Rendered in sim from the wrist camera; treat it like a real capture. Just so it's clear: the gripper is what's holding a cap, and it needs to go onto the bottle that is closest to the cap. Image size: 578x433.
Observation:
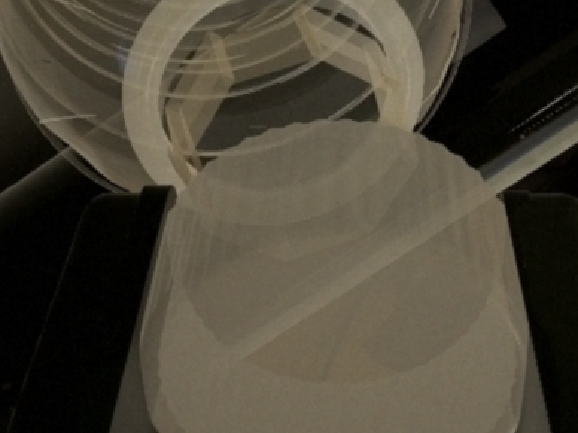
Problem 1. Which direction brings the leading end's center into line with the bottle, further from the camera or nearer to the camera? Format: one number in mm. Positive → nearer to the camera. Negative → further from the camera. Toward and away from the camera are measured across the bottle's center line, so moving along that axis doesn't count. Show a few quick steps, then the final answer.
Leading end at [339, 271], bottle at [300, 158]
Gap along the axis ≈ 18.2 mm
Pushed straight on, it lands at [297, 159]
Its miss has a component of 0.0 px further from the camera
Scale that way ≈ 8.85 px/mm
Offset = 0.0 / 8.85 = 0.0 mm
Answer: 0.0
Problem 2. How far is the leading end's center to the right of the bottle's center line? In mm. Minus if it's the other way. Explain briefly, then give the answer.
Leading end at [339, 271], bottle at [300, 158]
Gap along the axis ≈ 18.2 mm
Pushed straight on, it lands at [297, 159]
Its miss has a component of 3.3 px to the left
Scale that way ≈ 10.48 px/mm
Offset = 3.3 / 10.48 = 0.3 mm
Answer: -0.3
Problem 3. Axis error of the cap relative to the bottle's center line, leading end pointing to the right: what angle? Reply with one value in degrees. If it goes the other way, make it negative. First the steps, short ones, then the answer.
Leading end at [339, 271]
10 mm back along its center line: [338, 356]
If it were straight, that would be at [369, 350]
The difference has a component of 30.8 px to the left
At about 13.61 px/mm, that's 30.8 / 13.61 = 2.3 mm
Its tail end leans asin(2.3 / 10) = 13° that way, so its leading end points to the right
Answer: 13
